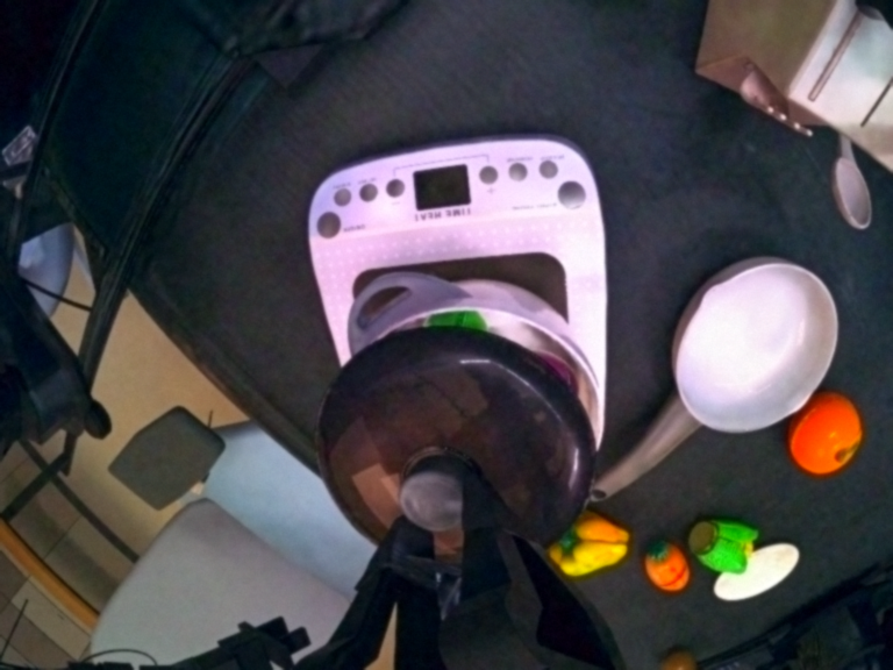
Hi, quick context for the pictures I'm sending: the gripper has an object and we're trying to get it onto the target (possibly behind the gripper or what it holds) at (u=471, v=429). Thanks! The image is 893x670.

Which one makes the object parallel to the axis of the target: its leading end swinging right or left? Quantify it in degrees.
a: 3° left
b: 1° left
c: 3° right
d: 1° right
a
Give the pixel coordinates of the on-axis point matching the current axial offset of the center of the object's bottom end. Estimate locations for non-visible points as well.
(464, 466)
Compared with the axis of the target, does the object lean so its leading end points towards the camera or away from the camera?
Away
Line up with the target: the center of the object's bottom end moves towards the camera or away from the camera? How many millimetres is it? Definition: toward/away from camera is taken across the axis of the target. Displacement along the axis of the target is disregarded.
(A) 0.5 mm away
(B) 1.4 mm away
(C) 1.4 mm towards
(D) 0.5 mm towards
C
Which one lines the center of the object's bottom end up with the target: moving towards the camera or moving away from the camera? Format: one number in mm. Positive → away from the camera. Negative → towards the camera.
-1.4
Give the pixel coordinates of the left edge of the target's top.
(345, 401)
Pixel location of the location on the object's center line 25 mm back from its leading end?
(437, 501)
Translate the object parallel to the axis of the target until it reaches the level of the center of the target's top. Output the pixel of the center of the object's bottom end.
(458, 429)
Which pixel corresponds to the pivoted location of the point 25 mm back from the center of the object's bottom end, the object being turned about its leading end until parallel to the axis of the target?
(439, 512)
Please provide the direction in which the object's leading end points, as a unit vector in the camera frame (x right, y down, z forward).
[0.19, -0.24, 0.95]
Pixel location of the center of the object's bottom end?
(450, 465)
